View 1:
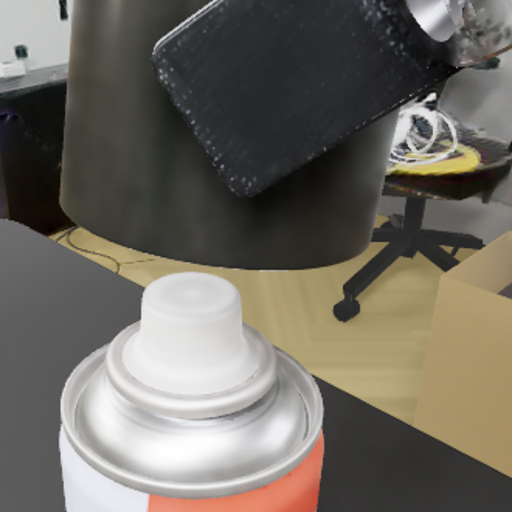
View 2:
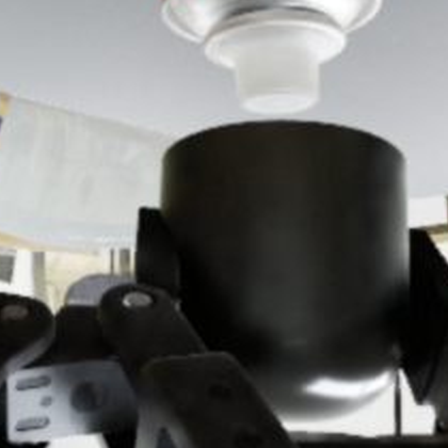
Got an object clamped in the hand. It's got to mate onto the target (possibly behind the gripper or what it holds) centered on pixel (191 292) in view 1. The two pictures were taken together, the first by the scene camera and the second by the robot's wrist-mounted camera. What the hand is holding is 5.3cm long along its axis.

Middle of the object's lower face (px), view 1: (213, 212)
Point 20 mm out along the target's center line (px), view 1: (191, 186)
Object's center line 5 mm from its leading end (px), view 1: (217, 183)
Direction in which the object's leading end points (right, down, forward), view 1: [-0.11, 0.92, 0.38]
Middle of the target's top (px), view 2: (279, 104)
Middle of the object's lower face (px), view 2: (284, 167)
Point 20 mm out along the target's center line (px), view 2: (284, 193)
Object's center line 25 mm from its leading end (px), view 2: (282, 283)
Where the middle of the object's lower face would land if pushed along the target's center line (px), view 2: (279, 99)
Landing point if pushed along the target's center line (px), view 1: (212, 290)

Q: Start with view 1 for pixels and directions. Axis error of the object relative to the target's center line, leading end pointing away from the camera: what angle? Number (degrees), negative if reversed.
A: -6

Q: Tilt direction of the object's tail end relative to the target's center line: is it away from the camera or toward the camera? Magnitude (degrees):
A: 6 degrees away

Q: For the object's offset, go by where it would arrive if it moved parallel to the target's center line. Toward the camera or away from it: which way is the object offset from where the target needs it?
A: Away

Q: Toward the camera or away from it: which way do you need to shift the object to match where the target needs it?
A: Toward

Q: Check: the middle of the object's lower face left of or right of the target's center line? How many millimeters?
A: 3.8 mm right

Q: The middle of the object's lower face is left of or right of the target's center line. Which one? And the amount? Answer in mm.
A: 3.8 mm right

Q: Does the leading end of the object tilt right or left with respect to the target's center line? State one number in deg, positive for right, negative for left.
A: -7

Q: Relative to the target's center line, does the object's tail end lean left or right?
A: Right
